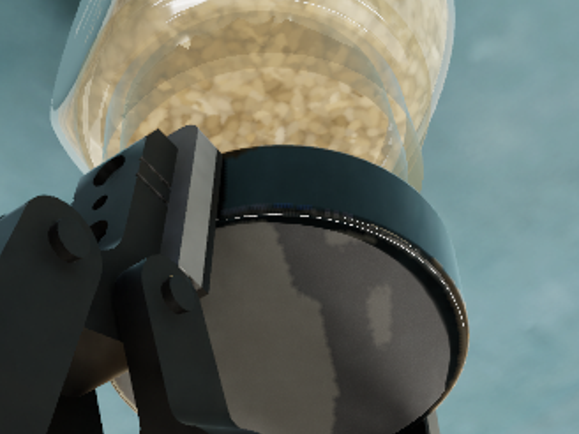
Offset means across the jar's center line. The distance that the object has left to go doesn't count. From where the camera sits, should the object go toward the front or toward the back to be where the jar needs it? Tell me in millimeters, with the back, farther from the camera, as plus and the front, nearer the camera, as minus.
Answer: -16.8 mm

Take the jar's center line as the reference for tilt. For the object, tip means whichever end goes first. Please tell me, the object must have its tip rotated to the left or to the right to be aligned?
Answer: To the left.

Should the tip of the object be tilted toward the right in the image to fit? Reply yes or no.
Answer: no

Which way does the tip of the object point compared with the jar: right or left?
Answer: Right

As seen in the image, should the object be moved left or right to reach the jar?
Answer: Left

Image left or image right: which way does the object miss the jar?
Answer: Image right

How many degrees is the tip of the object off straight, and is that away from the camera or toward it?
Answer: 2.0°, away from the camera

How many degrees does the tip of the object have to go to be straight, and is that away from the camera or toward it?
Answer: 2.0°, toward the camera

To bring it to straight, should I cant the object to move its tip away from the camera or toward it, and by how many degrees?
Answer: Tip toward the camera, 2.0°
